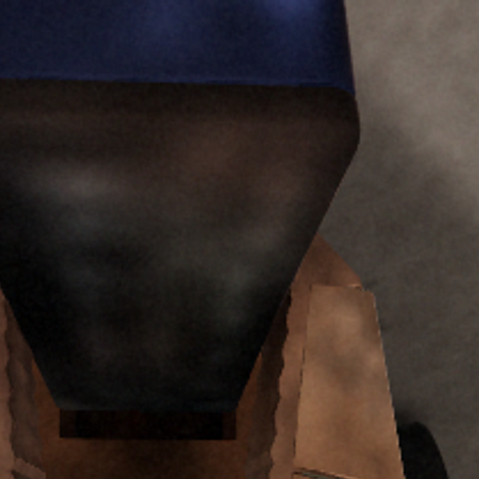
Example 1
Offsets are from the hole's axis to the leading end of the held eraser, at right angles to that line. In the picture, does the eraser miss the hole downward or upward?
It misses upward in the picture.
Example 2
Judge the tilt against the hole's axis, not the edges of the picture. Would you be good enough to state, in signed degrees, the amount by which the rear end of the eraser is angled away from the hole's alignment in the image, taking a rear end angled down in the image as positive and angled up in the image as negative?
-6°
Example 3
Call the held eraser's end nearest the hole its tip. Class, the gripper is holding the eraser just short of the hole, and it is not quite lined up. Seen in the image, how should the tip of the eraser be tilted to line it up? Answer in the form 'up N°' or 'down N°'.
up 6°
